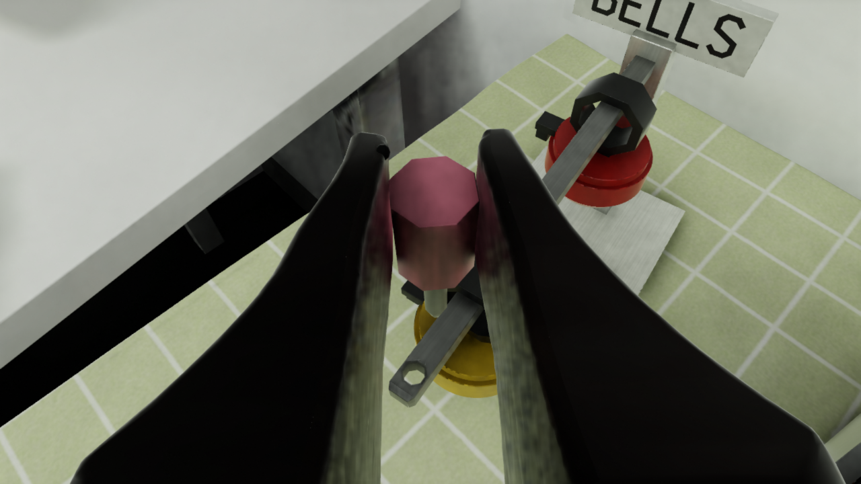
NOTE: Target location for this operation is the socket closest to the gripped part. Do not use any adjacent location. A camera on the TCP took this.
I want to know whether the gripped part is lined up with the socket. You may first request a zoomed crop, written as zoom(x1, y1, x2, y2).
zoom(340, 220, 540, 420)
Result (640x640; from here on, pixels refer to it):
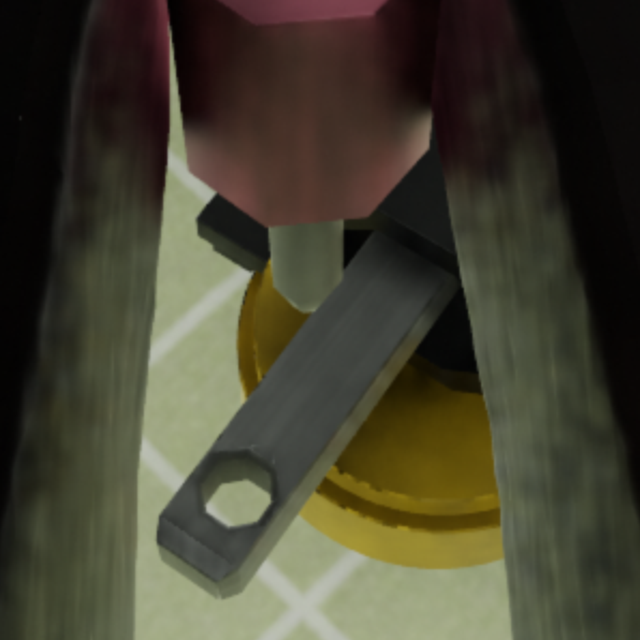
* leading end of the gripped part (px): x=307, y=300
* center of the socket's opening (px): x=236, y=489
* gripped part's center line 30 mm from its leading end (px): x=303, y=85
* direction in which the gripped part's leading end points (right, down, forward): [0.02, 0.54, 0.84]
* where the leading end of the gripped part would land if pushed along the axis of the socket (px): x=310, y=484
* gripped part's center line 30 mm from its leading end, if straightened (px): x=303, y=81

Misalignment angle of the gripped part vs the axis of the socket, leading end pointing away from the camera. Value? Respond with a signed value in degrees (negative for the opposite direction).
1
